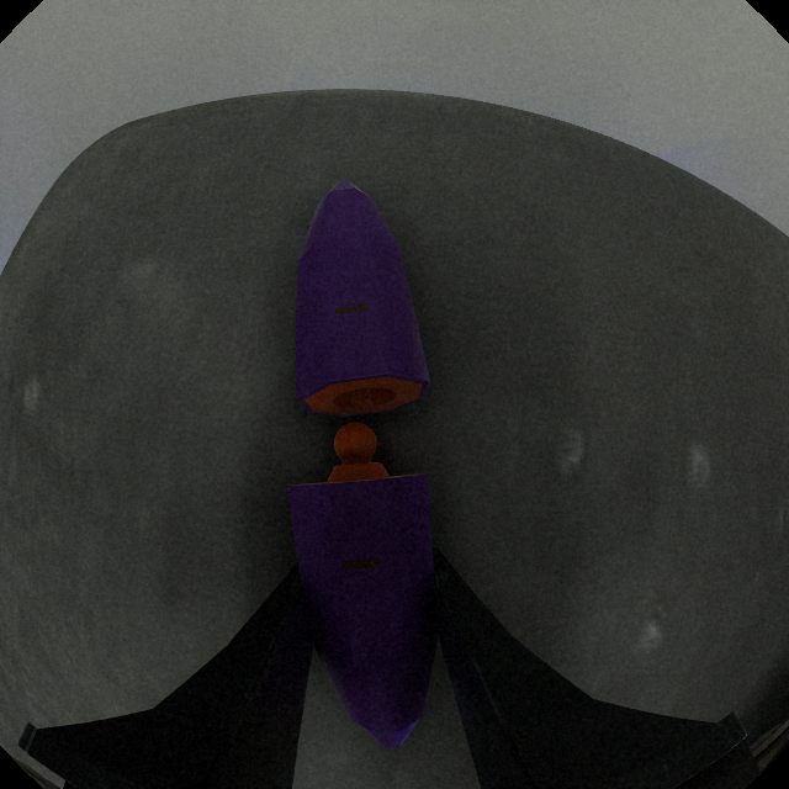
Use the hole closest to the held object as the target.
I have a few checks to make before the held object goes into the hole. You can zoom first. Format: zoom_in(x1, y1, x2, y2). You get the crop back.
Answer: zoom_in(200, 310, 460, 570)
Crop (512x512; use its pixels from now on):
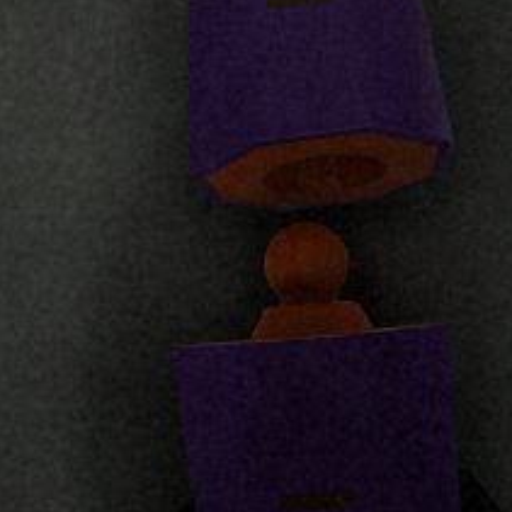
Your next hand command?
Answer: Tilt the held object's rear end 4° towards the camera, pivoting on its leading end. Move the held object 3.6 mm right. Then guide it straight in.
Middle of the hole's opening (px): [324, 175]
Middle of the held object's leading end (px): [302, 222]
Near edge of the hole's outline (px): [323, 156]
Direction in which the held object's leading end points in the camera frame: [-0.10, -0.97, 0.21]
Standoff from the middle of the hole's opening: 6.2 mm
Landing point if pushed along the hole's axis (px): [297, 177]
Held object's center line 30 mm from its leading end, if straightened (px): [331, 450]
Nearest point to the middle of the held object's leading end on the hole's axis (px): [330, 220]
